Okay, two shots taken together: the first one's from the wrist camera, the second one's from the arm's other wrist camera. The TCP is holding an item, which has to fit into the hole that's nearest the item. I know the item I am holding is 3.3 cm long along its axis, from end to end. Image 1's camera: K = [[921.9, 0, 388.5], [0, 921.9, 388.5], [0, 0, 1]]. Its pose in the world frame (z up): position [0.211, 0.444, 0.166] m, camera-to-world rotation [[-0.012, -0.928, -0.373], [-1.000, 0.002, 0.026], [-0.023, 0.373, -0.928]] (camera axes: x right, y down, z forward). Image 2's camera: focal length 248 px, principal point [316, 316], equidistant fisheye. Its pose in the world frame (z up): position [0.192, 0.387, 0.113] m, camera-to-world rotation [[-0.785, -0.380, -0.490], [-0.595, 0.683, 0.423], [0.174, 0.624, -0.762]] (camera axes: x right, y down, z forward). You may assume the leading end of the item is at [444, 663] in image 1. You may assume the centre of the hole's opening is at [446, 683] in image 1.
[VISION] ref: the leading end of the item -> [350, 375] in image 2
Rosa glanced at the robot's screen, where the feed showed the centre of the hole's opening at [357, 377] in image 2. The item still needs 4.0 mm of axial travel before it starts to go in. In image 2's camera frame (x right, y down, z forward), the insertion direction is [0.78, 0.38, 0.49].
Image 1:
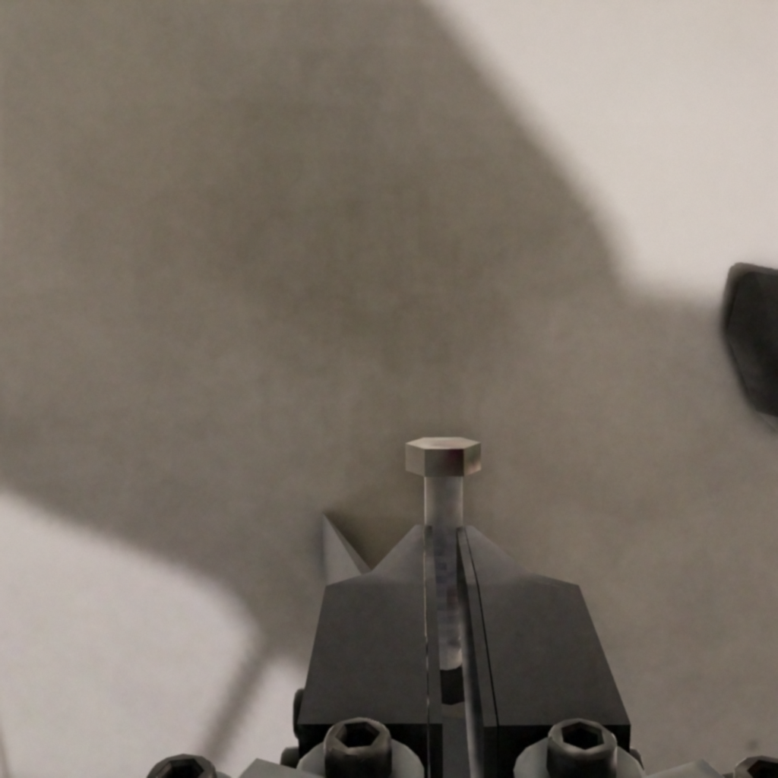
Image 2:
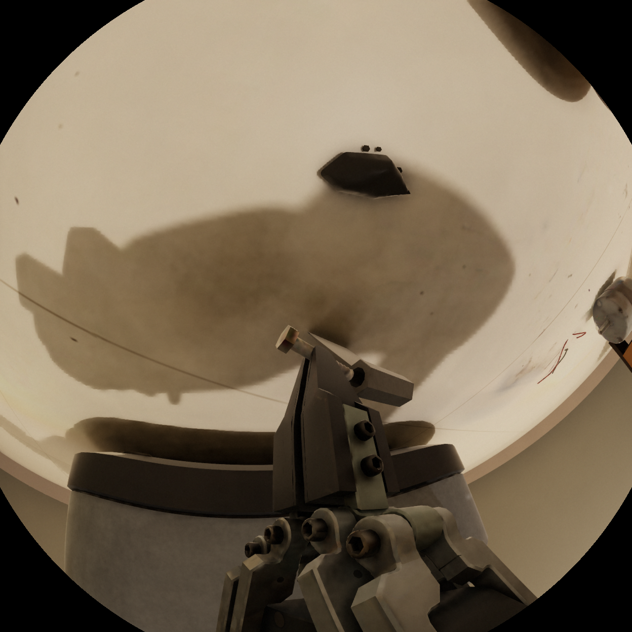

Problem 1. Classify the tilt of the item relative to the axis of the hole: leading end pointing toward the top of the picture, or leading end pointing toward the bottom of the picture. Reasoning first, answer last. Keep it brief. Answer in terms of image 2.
Leading end at [350, 375]
30 mm back along its center line: [290, 341]
If it were straight, that would be at [290, 355]
The difference has a component of 13.5 px toward the top of the picture
At about 2.7 px/mm, that's 13.5 / 2.7 = 5.0 mm
Its back end leans asin(5.0 / 30) = 10° that way, so its leading end points toward the bottom of the picture
So: Down

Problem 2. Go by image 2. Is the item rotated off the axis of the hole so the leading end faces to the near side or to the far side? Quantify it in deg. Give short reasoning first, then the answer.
If it were straight, the item would be seen about 48° from end-on
It's seen about 60° from end-on
Its back end leans 60 - 48 = 12° to the far side, so its leading end points to the near side
So: Near side, 12 deg
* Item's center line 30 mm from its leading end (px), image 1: [443, 466]
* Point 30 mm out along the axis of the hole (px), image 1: [449, 509]
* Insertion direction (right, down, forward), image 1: [0.01, 0.93, 0.37]
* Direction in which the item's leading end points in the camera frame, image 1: [0.01, 0.99, 0.11]
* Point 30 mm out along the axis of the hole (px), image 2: [300, 357]
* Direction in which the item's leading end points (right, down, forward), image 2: [0.81, 0.52, 0.27]
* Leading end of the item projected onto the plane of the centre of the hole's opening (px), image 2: [356, 378]
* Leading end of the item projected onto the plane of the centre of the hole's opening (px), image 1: [444, 684]

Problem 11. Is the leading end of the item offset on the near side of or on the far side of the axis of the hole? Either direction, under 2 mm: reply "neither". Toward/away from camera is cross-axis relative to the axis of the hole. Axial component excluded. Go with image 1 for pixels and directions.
neither
